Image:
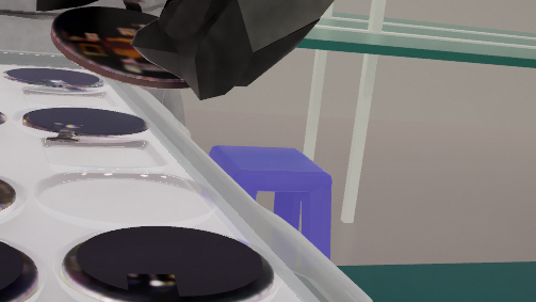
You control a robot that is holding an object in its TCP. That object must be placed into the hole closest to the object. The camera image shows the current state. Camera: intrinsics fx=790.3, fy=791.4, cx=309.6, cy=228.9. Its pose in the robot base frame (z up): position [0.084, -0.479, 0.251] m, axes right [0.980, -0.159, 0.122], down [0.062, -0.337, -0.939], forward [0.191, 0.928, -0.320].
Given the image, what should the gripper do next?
Tilt the object's tail end 7° left and 15° farther from the camera, pivoting on its lower end. Shift the object 14 mm closer to the camera. Then push it straight in.
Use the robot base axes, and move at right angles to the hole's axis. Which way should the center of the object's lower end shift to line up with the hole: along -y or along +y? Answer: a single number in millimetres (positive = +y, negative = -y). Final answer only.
-14
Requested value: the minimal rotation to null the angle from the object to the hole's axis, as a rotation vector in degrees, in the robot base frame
[-15, -8, 0]
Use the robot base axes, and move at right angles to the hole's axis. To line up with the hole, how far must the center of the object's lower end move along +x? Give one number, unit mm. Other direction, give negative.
0
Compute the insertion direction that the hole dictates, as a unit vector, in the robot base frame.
[0.00, 0.00, -1.00]
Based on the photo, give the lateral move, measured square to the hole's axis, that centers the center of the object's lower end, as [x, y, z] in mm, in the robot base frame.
[0.1, -13.8, 0.0]
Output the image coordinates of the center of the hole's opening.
(127, 193)
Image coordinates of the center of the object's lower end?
(136, 51)
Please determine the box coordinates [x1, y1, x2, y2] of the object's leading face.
[50, 15, 217, 90]
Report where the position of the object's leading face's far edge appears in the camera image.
(140, 21)
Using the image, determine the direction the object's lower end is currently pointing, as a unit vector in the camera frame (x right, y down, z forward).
[-0.29, 0.80, 0.52]
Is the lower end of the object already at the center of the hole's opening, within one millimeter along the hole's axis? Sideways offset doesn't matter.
no
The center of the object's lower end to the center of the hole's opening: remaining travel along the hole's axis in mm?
37 mm
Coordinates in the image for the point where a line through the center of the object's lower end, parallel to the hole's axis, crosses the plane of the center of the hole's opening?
(130, 179)
